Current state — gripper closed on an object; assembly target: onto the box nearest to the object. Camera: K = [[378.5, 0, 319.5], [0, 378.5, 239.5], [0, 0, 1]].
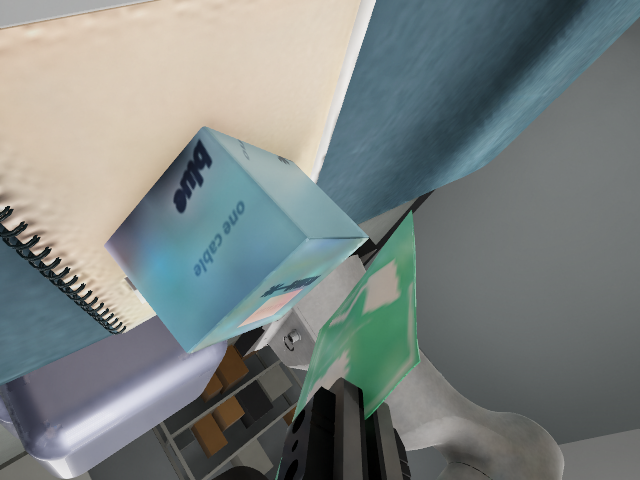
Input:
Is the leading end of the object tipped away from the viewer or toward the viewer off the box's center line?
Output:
toward
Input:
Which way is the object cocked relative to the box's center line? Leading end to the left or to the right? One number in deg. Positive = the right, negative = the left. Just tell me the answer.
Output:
-24
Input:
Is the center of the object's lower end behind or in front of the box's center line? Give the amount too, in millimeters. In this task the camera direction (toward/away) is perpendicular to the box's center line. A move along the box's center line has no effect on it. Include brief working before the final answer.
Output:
Leading end at [336, 332], box at [290, 289]
Gap along the axis ≈ 29.7 mm
Pushed straight on, it lands at [294, 276]
Its miss has a component of 8.1 px toward the viewer
Scale that way ≈ 0.49 px/mm
Offset = 8.1 / 0.49 = 16.5 mm
Final answer: 16.5 mm in front
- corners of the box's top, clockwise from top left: [186, 355], [311, 235], [370, 237], [278, 320]
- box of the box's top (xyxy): [186, 235, 370, 355]
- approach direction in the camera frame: [-0.60, -0.75, 0.27]
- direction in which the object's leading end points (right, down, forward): [-0.86, -0.50, -0.05]
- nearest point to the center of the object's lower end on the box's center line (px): [328, 341]
